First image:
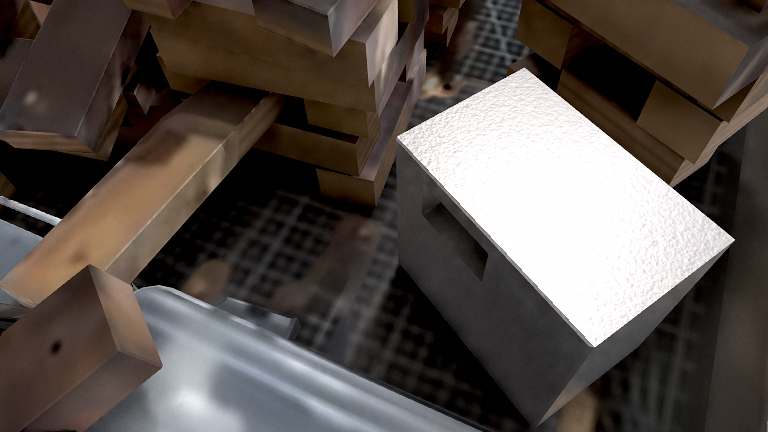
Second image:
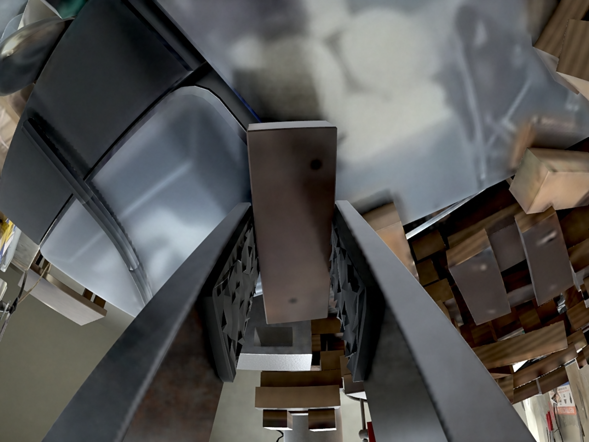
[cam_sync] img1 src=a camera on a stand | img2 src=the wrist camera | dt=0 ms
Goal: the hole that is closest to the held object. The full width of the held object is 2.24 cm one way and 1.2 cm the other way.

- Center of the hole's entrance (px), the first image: [452, 232]
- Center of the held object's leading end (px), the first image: [126, 313]
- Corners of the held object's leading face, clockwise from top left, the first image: [88, 262], [131, 285], [165, 367], [119, 349]
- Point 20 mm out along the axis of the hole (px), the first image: [382, 276]
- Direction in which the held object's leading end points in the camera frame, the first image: [0.78, -0.63, 0.04]
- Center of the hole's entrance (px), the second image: [273, 336]
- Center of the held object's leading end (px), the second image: [295, 310]
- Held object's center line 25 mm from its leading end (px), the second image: [293, 257]
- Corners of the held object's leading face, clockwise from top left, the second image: [265, 302], [321, 296], [328, 318], [266, 324]
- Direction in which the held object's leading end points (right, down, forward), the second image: [0.02, 0.88, 0.47]
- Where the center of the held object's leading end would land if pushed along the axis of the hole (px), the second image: [297, 360]
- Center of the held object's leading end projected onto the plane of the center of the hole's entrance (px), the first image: [416, 151]

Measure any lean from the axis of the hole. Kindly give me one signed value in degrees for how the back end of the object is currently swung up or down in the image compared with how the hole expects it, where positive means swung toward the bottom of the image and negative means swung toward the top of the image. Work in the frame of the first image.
+8.4°

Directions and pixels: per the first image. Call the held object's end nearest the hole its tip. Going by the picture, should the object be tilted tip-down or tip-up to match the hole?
tip-down

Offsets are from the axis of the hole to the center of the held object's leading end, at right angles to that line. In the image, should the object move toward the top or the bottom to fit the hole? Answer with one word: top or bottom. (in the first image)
bottom

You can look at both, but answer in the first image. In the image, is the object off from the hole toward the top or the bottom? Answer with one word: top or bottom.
top

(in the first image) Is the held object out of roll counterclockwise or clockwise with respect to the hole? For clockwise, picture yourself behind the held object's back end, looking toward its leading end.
Counterclockwise

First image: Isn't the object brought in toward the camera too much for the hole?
Yes

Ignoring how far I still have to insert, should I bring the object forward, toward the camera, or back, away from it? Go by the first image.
I should bring it back.

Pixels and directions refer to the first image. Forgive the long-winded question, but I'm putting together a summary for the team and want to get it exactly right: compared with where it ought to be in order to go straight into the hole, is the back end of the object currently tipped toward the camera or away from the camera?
Away

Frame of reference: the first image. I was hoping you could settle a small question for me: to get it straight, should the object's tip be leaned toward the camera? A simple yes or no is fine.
No

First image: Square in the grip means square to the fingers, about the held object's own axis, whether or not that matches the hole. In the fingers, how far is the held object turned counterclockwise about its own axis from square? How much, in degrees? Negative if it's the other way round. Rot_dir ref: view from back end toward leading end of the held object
+7.2

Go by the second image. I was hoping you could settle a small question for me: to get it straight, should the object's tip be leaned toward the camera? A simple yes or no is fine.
No
